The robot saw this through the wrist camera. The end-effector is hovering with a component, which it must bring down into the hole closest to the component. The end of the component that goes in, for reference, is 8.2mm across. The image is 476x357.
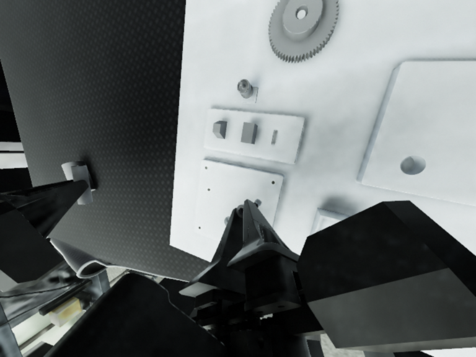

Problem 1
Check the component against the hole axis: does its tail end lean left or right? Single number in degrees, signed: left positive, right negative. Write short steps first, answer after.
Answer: Leading end at (254, 206)
20 mm back along its center line: (245, 209)
If it were straight, that would be at (250, 212)
The difference has a component of 4.8 px left
At about 0.98 px/mm, that's 4.8 / 0.98 = 4.9 mm
Its tail end leans asin(4.9 / 20) = 14° that way, so its leading end points right
Answer: 14
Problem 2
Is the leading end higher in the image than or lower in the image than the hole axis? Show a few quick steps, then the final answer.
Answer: Leading end at (254, 206), hole at (257, 202)
Gap along the axis ≈ 20.6 mm
Pushed straight in, it lands at (258, 200)
Its miss has a component of 2.0 px up in the image
Scale that way ≈ 0.78 px/mm
Offset = 2.0 / 0.78 = 2.6 mm
Answer: higher
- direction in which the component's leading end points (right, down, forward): [0.55, -0.03, 0.84]
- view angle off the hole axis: 21°
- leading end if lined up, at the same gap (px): (254, 208)
